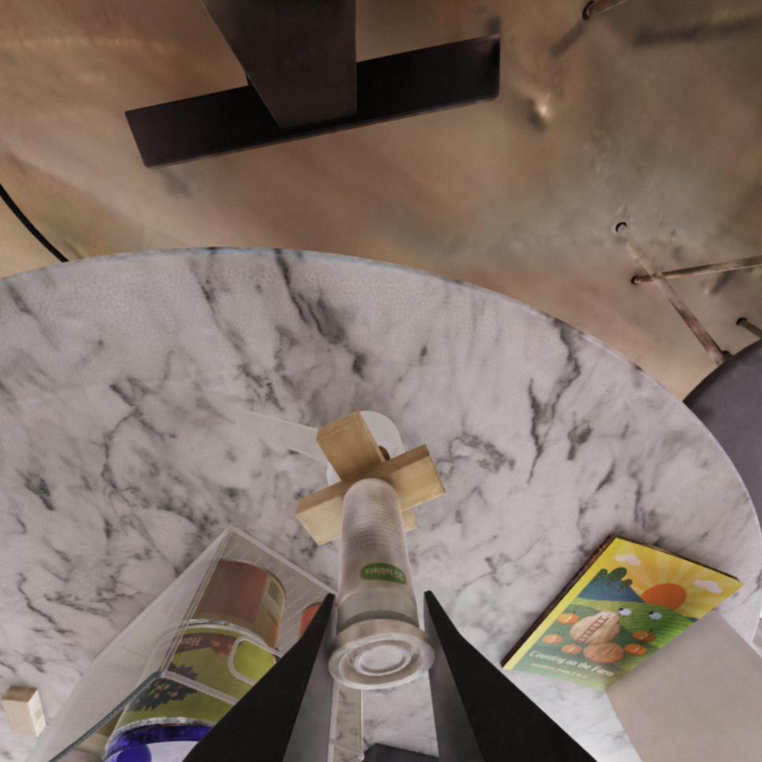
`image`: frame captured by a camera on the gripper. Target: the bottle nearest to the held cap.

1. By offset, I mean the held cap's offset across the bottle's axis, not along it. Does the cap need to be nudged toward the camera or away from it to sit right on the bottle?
Toward it
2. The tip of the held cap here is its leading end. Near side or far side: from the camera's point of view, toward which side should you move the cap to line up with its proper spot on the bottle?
Near side
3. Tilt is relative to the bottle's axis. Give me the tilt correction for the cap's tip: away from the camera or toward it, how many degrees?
Away from the camera, 2.6°
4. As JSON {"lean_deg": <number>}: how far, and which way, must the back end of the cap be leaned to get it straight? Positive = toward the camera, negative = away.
{"lean_deg": 2.6}
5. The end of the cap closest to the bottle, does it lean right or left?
It leans right.
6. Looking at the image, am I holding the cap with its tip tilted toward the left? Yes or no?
No
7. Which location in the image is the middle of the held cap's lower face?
(380, 645)
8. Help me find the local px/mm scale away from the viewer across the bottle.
1.9
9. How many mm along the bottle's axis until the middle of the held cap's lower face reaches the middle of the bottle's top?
1.1 mm
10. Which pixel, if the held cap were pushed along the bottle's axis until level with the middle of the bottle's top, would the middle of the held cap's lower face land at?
(380, 642)
